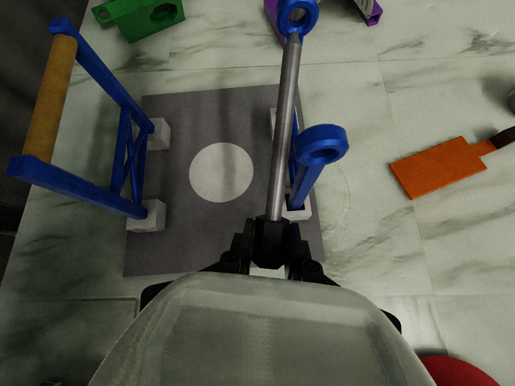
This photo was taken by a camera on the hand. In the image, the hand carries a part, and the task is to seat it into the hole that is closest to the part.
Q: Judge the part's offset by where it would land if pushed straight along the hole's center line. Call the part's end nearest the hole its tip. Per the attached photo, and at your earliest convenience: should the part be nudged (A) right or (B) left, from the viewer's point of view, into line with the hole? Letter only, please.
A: A
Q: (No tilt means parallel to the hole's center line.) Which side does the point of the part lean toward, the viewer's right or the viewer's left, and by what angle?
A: The viewer's right, 17°
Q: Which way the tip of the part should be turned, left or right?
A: It should be turned to the left.
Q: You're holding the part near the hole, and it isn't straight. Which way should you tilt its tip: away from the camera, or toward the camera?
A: away
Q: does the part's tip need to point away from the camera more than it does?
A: yes
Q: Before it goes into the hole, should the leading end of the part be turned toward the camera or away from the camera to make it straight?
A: away
